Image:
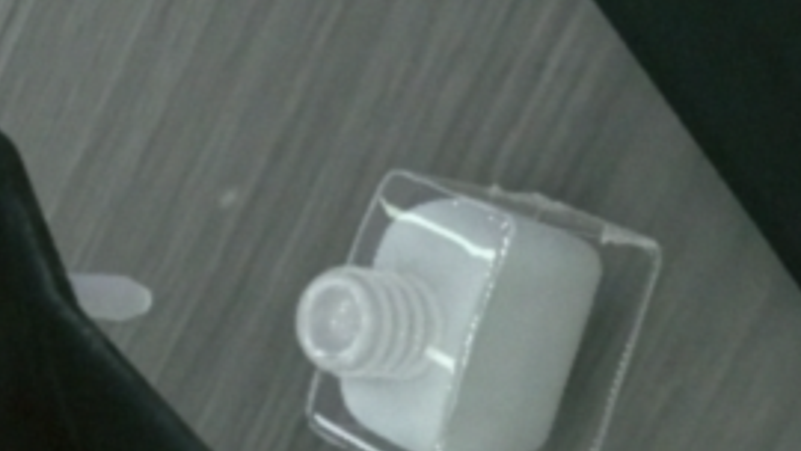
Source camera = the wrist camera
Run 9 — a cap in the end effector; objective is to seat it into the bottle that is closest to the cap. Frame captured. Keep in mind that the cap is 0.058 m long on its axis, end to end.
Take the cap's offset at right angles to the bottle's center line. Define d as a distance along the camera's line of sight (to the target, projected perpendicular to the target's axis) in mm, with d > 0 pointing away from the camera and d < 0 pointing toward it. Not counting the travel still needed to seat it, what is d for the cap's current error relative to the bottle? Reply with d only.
3.1
